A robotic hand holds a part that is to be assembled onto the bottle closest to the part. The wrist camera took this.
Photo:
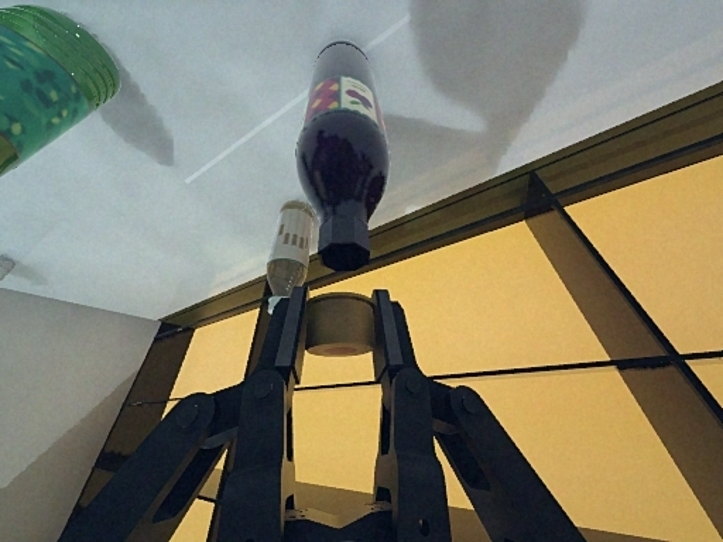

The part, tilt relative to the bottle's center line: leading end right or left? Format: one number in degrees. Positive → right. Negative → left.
0
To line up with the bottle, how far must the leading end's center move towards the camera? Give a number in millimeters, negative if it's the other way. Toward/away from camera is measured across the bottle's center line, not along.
11.3
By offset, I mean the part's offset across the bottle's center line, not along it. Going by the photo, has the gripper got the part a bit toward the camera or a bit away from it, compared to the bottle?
A bit away from the camera, 11.3 mm.
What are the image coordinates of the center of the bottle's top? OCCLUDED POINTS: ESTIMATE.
(344, 258)
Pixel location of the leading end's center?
(341, 307)
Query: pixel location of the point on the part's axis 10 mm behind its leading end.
(340, 327)
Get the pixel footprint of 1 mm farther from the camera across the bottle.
1.2
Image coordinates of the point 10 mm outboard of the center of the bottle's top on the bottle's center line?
(344, 276)
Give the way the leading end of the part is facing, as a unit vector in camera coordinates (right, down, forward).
[-0.04, -0.85, 0.53]
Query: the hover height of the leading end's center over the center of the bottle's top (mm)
20.4
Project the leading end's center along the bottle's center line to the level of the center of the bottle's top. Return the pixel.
(341, 270)
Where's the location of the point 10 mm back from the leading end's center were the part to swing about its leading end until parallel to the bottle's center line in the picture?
(340, 327)
